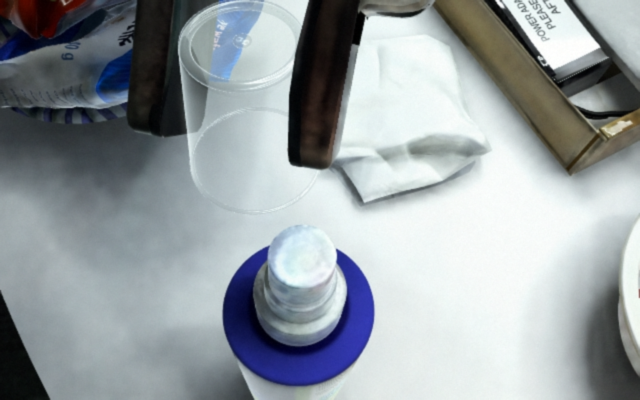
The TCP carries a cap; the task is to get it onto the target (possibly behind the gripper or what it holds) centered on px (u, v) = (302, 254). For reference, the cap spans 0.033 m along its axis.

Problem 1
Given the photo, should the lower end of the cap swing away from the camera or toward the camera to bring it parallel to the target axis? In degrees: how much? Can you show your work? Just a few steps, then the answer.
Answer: If it were straight, the cap would be seen about 29° from end-on
It's seen about 36° from end-on
Its top leans 36 - 29 = 7° away from the camera, so its lower end points toward the camera
=> 7 deg away

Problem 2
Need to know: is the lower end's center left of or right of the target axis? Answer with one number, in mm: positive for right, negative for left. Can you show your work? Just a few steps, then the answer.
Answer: Lower end at (256, 159), target at (302, 254)
Gap along the axis ≈ 32.8 mm
Pushed straight on, it lands at (263, 220)
Its miss has a component of 37.5 px left
Scale that way ≈ 3.9 px/mm
Offset = 37.5 / 3.9 = 9.6 mm
=> -9.6

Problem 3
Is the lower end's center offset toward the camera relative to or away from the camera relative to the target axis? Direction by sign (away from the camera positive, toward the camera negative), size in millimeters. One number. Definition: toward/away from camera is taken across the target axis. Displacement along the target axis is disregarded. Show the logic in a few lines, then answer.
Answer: Lower end at (256, 159), target at (302, 254)
Gap along the axis ≈ 32.8 mm
Pushed straight on, it lands at (263, 220)
Its miss has a component of 35.7 px away from the camera
Scale that way ≈ 3.63 px/mm
Offset = 35.7 / 3.63 = 9.8 mm
=> 9.8

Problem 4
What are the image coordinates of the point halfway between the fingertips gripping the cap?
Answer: (237, 144)

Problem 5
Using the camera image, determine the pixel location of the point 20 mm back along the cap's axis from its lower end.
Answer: (248, 94)

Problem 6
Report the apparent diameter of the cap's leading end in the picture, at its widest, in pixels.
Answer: 132

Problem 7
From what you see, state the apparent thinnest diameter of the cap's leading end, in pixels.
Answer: 106

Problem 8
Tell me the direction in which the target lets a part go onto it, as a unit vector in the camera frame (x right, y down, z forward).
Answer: [-0.04, 0.43, 0.90]

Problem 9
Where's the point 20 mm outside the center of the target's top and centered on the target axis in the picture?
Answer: (303, 224)
